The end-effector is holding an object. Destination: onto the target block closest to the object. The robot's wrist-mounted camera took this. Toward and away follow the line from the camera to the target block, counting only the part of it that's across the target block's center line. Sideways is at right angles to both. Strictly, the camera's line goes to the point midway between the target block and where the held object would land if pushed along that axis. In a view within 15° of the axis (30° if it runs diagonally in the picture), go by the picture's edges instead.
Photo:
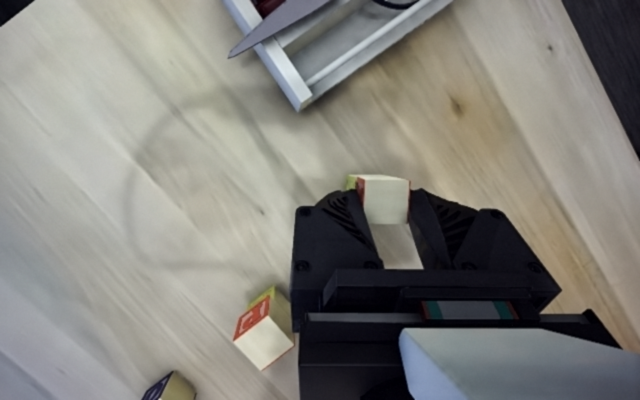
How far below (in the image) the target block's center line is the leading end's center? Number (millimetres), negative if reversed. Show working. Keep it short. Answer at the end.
Leading end at [376, 196], target block at [373, 196]
Gap along the axis ≈ 3.8 mm
Pushed straight on, it lands at [374, 195]
Its miss has a component of 0.6 px up in the image
Scale that way ≈ 1.33 px/mm
Offset = 0.6 / 1.33 = 0.5 mm
So: -0.5
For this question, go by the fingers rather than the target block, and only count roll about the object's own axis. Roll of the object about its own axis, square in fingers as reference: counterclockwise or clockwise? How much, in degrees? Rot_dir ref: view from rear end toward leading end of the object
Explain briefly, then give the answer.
Across its leading end, its midline runs from [375, 215] to [377, 177]
Square in the fingers, that would run from [375, 215] to [377, 177]
So it's rolled about 0°
So: 0°
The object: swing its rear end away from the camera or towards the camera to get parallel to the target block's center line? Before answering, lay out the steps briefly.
If it were straight, the object would be seen about 20° from end-on
It's seen about 15° from end-on
Its rear end leans 20 - 15 = 5° towards the camera, so its leading end points away from the camera
So: Away
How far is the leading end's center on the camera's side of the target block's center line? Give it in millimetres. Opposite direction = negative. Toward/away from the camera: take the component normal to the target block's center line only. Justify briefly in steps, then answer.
Leading end at [376, 196], target block at [373, 196]
Gap along the axis ≈ 3.8 mm
Pushed straight on, it lands at [374, 195]
Its miss has a component of 0.5 px away from the camera
Scale that way ≈ 1.26 px/mm
Offset = 0.5 / 1.26 = 0.4 mm
So: -0.4
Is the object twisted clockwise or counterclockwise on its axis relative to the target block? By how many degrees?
Clockwise, 1°
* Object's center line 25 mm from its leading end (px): [384, 201]
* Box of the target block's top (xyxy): [353, 176, 393, 215]
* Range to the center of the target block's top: 22.1 cm
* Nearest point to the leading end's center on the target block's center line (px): [375, 196]
